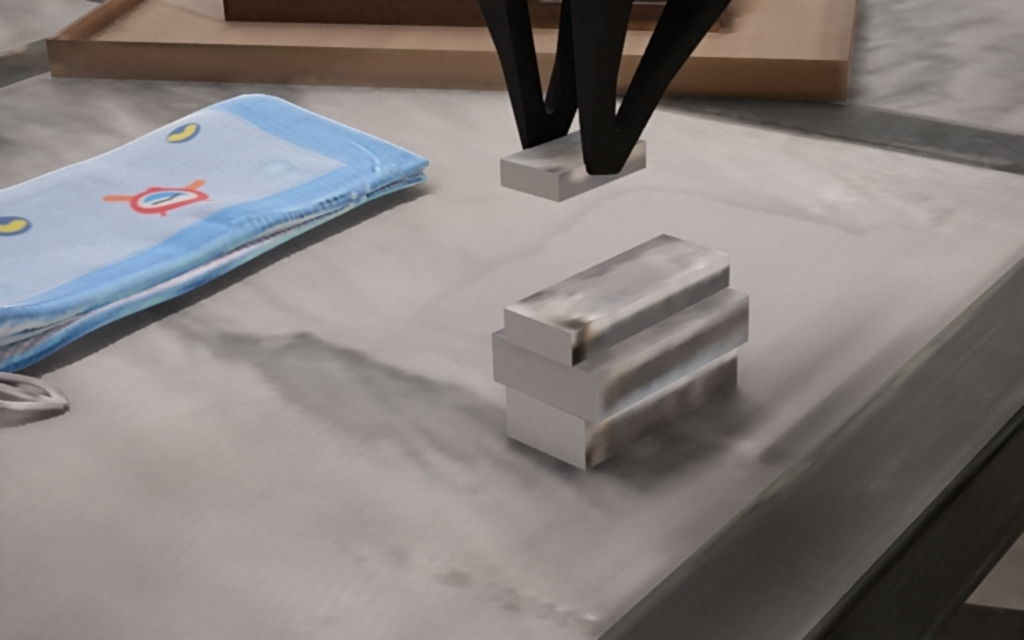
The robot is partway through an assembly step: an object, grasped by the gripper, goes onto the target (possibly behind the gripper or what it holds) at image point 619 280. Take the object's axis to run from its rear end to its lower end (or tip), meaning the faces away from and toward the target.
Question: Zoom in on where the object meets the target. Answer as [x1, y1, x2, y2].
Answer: [240, 0, 750, 510]
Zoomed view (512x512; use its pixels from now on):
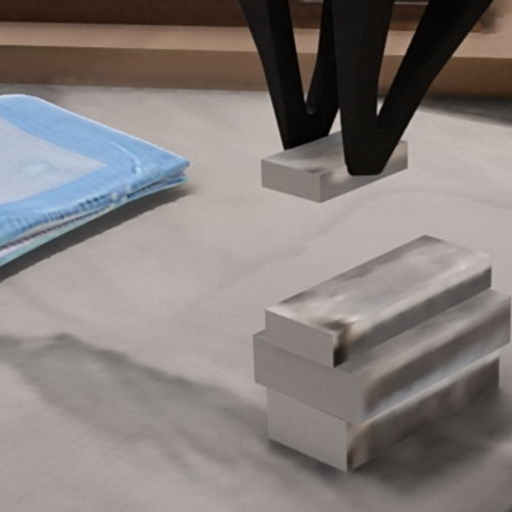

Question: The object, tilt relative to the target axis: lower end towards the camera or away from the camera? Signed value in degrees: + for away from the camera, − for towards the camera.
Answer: -2

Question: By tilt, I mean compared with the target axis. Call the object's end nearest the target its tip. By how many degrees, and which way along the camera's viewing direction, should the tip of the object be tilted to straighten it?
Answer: 2° away from the camera

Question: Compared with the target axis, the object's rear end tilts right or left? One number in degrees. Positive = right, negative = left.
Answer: 1

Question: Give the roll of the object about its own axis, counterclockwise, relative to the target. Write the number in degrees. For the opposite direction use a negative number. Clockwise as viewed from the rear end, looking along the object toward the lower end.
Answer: 1

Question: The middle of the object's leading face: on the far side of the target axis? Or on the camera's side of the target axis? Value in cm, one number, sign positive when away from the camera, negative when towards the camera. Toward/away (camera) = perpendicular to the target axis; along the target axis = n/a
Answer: 0.6

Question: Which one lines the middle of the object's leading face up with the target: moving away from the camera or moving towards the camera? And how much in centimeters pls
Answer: towards, 0.6 cm

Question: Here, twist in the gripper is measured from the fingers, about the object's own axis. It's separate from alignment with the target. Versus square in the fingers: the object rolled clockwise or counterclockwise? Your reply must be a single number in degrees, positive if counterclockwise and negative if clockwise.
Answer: 1
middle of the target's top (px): x=381, y=281
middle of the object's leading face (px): x=335, y=177
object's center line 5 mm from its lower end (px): x=335, y=162
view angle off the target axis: 66 deg
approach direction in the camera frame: [0.04, 0.90, 0.43]
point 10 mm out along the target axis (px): x=381, y=253
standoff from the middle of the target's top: 3.4 cm
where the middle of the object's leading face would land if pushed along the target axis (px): x=337, y=275
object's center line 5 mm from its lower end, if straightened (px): x=335, y=162
